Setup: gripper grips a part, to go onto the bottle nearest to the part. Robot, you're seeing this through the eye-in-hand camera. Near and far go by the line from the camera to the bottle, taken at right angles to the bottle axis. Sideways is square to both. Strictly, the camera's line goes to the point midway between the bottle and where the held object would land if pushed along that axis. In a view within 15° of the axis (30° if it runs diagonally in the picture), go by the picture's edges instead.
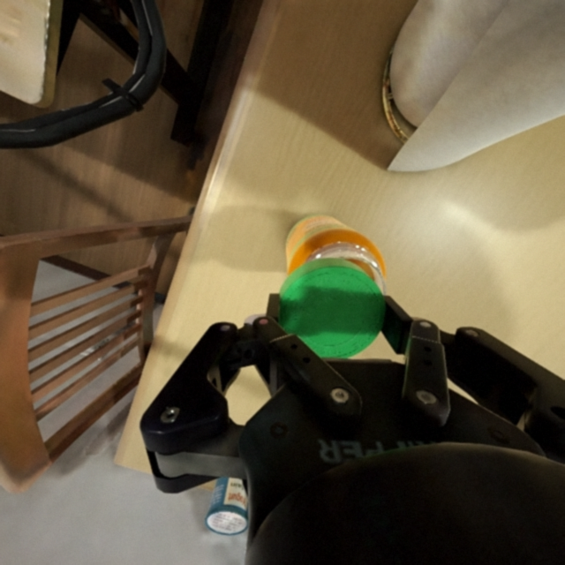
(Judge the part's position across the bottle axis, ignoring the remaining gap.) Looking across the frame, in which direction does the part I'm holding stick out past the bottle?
To the left.
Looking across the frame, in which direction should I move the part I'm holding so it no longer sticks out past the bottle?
To the right.
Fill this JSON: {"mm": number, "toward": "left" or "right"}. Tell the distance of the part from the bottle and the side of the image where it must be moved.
{"mm": 16.0, "toward": "right"}
